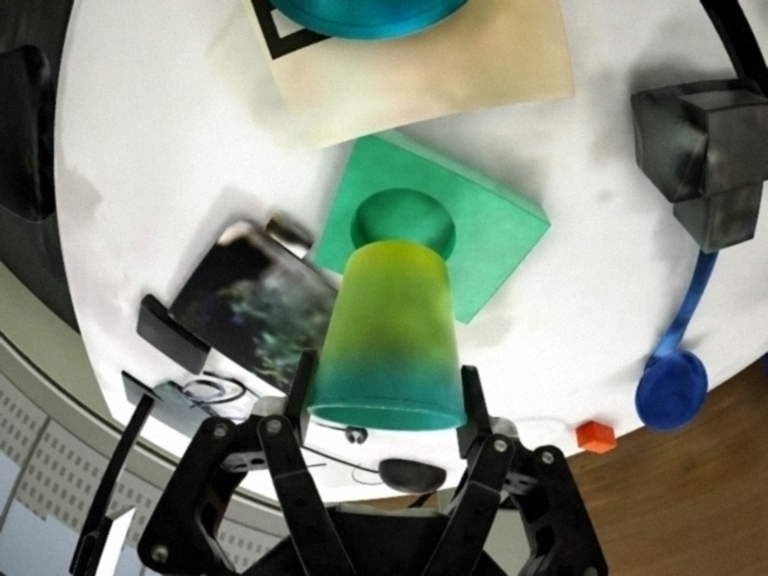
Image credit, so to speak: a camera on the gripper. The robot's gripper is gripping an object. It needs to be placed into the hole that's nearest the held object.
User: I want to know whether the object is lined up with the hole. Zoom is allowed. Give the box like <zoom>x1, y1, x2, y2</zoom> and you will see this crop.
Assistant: <zoom>190, 90, 610, 510</zoom>
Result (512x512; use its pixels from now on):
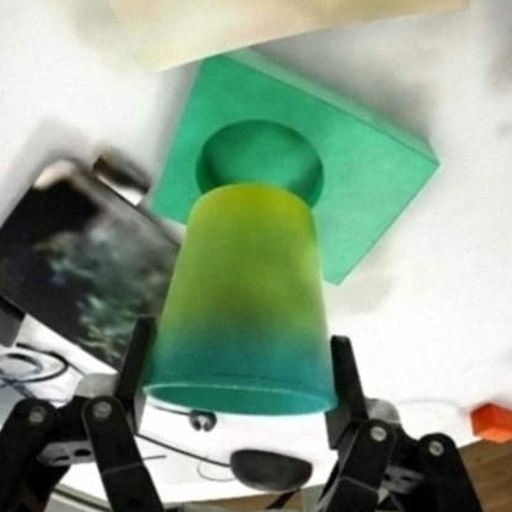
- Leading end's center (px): (252, 219)
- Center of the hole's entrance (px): (258, 178)
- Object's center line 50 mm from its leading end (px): (244, 335)
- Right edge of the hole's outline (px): (322, 190)
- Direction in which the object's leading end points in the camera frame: [0.08, -0.85, 0.51]
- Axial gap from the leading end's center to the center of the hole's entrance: 20.3 mm
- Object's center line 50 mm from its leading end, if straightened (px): (234, 315)
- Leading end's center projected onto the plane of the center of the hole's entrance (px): (257, 191)

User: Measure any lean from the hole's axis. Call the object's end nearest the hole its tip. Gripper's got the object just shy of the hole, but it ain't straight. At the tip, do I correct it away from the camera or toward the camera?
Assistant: Away

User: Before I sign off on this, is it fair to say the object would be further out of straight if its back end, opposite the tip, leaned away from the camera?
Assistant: Yes

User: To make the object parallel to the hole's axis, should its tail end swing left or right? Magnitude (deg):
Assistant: Left, 5 deg

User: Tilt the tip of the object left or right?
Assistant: Right

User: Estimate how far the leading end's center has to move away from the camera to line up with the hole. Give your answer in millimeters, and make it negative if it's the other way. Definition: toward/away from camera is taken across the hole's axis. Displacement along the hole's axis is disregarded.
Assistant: -7.3

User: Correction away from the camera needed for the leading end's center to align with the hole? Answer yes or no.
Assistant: No
